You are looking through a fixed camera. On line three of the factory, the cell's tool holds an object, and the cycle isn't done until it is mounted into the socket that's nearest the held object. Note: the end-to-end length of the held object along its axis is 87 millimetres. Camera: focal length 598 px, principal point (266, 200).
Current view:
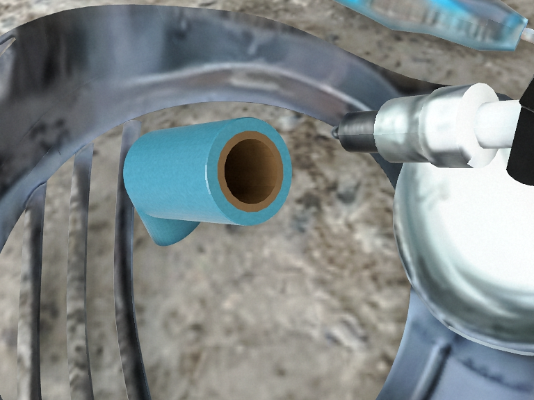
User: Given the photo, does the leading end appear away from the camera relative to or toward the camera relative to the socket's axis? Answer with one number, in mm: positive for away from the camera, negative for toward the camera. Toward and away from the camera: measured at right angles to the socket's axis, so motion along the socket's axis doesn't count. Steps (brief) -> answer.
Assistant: Leading end at (334, 132), socket at (251, 171)
Gap along the axis ≈ 30.0 mm
Pushed straight in, it lands at (273, 138)
Its miss has a component of 24.1 px away from the camera
Scale that way ≈ 2.25 px/mm
Offset = 24.1 / 2.25 = 10.7 mm
So: 10.7
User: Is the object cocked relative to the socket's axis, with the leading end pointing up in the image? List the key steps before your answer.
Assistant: Leading end at (334, 132)
50 mm back along its center line: (481, 125)
If it were straight, that would be at (478, 119)
The difference has a component of 6.2 px down in the image
At about 4.02 px/mm, that's 6.2 / 4.02 = 1.5 mm
Its rear end leans asin(1.5 / 50) = 2° that way, so its leading end points up in the image
So: Yes
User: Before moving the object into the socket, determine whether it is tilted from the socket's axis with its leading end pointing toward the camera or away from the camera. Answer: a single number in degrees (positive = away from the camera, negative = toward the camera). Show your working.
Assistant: If it were straight, the object would be seen about 45° from end-on
It's seen about 47° from end-on
Its rear end leans 47 - 45 = 2° away from the camera, so its leading end points toward the camera
So: -2
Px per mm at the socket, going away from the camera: 2.3
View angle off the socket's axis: 37°
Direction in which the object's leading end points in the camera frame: [-0.65, -0.05, 0.76]
